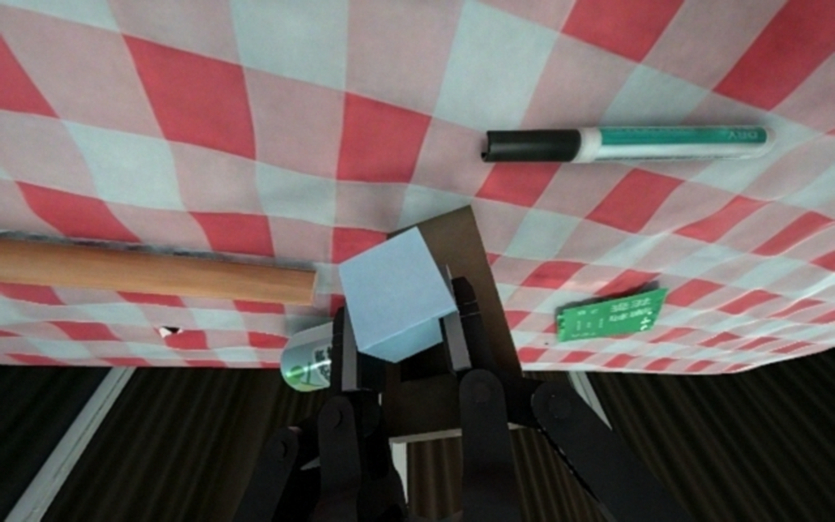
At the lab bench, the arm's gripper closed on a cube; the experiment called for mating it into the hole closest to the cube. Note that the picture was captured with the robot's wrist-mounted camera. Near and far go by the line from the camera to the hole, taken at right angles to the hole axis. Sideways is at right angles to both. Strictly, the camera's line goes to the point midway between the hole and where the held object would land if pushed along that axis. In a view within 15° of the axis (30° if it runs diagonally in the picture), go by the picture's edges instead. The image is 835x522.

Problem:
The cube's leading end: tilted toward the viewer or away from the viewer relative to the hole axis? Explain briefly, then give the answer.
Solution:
If it were straight, the cube would be seen about 37° from end-on
It's seen about 23° from end-on
Its back end leans 37 - 23 = 14° toward the viewer, so its leading end points away from the viewer
=> Away
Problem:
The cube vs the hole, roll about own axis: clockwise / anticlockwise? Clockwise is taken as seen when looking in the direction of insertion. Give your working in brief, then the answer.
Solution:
Across its leading end, its midline runs from [383, 326] to [450, 294]
Matched to the hole, that would run from [381, 318] to [452, 302]
So it's rolled about 14° anticlockwise
=> Anticlockwise
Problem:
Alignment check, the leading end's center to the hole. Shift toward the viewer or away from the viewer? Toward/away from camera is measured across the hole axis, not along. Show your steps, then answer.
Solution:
Leading end at [416, 310], hole at [437, 330]
Gap along the axis ≈ 8.5 mm
Pushed straight in, it lands at [423, 318]
Its miss has a component of 18.4 px away from the viewer
Scale that way ≈ 1.8 px/mm
Offset = 18.4 / 1.8 = 10.2 mm
=> Toward
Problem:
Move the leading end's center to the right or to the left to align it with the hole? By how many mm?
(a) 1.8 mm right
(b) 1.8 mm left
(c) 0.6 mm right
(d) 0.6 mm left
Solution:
a
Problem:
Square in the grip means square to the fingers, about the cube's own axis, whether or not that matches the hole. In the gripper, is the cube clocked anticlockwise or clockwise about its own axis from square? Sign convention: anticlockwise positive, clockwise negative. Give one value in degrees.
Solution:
+13
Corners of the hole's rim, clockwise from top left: [399, 304], [470, 284], [489, 365], [400, 383]
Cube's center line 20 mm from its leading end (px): [403, 296]
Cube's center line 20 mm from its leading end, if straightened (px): [397, 288]
